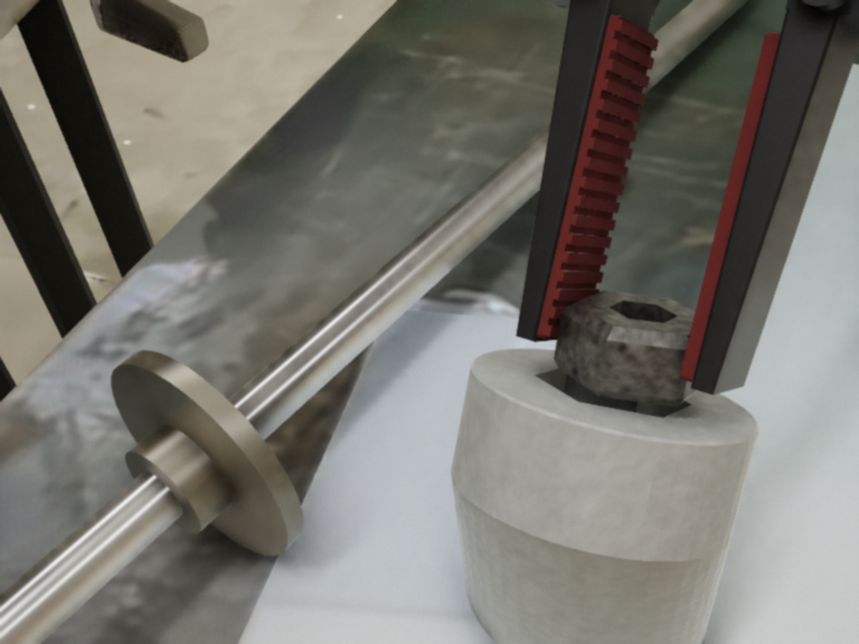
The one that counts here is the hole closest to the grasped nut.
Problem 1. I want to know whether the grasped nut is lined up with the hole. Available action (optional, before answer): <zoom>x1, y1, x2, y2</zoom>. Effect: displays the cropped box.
<zoom>430, 170, 760, 500</zoom>
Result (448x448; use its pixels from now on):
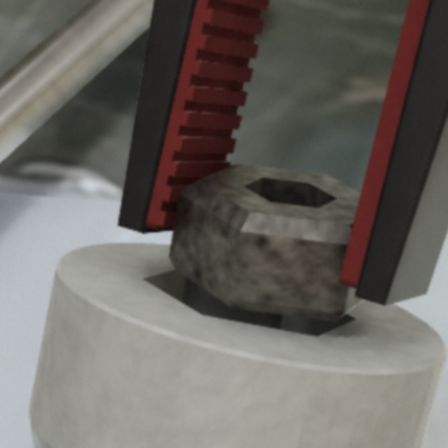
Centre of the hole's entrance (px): [249, 298]
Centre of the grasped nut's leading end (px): [274, 282]
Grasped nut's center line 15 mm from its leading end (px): [289, 195]
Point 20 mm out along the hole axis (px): [275, 181]
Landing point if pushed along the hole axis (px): [268, 305]

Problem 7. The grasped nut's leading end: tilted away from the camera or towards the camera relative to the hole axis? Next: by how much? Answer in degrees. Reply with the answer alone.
Away, 7 degrees

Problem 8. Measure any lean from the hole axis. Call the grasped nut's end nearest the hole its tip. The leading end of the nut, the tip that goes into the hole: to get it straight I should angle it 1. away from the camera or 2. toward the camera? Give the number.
2

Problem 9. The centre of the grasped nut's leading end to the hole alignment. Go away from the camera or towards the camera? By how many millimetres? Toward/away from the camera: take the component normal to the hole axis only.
Away, 1.3 mm

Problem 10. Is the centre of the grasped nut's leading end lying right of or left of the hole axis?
Right

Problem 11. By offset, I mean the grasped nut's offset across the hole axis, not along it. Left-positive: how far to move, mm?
3.3 mm

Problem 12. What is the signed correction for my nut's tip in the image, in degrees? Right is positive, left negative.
-2°

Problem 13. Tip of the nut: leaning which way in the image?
Right
